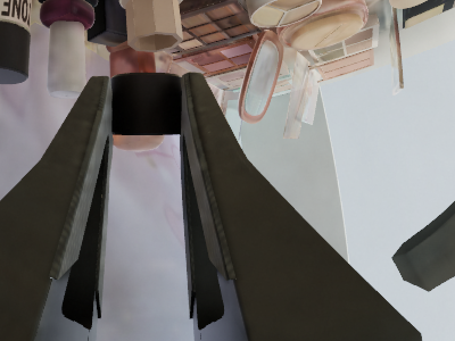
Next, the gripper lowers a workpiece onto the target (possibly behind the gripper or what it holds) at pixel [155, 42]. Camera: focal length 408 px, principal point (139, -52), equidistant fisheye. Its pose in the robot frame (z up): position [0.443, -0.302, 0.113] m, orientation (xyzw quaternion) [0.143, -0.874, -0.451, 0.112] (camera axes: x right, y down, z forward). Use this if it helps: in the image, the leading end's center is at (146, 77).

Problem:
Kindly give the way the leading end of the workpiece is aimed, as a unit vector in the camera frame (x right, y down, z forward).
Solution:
[0.00, -0.90, 0.43]
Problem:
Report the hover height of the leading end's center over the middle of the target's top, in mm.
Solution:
9 mm
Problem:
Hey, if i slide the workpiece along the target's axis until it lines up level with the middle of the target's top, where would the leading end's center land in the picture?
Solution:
(144, 47)
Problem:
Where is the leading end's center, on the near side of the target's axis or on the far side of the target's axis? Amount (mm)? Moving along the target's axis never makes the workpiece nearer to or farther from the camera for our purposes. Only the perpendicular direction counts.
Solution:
far side, 3 mm
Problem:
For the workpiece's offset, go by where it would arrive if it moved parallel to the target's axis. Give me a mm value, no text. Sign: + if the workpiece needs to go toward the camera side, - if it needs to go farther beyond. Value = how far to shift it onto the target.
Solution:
3
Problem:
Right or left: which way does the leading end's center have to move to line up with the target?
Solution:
right
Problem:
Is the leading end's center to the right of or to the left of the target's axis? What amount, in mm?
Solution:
left, 3 mm
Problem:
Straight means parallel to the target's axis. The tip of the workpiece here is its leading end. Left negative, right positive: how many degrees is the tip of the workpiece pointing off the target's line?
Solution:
4°
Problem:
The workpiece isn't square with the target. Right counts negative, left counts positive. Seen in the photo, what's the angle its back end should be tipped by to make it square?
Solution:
-4°
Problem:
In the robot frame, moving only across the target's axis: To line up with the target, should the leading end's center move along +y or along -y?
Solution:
-y
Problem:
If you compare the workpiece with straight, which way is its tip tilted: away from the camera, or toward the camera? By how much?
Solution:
Toward the camera, 9 degrees
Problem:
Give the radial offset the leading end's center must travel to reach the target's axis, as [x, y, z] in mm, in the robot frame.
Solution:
[-1.9, -3.7, 0.0]
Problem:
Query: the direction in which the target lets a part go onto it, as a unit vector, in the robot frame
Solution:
[0.00, 0.00, -1.00]
